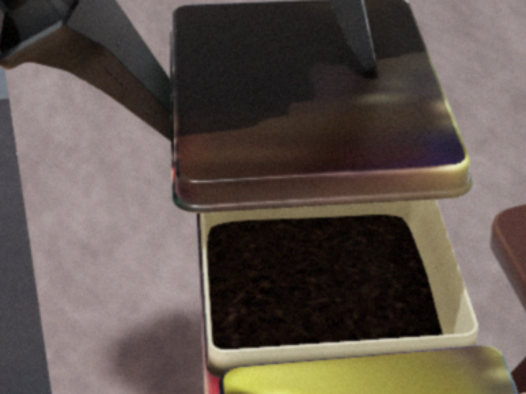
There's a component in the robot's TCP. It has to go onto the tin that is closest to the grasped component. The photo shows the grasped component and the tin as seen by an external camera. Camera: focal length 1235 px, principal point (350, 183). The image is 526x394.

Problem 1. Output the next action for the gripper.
Shift the component 7.4 mm right and 10.2 mm closer to the camera. Then slide it straight on.
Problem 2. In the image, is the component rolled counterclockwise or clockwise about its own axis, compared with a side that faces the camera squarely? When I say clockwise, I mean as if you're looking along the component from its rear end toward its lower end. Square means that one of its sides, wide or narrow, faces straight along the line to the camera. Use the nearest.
counterclockwise
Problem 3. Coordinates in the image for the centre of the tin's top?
(325, 232)
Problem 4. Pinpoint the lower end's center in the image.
(306, 104)
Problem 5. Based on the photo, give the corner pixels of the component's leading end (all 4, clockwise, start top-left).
(169, 28), (409, 18), (477, 198), (172, 216)
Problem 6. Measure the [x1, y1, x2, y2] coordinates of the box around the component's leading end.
[169, 18, 477, 216]
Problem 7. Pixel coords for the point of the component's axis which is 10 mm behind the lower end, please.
(306, 79)
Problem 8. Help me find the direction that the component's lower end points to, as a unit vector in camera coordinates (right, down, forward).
[-0.02, 0.83, 0.56]
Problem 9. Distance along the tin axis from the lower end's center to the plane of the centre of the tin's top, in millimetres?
47.9 mm
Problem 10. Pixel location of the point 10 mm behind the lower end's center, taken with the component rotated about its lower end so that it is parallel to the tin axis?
(307, 79)
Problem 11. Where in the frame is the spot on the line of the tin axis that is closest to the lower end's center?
(327, 120)
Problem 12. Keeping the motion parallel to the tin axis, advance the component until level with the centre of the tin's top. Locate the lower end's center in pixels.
(305, 215)
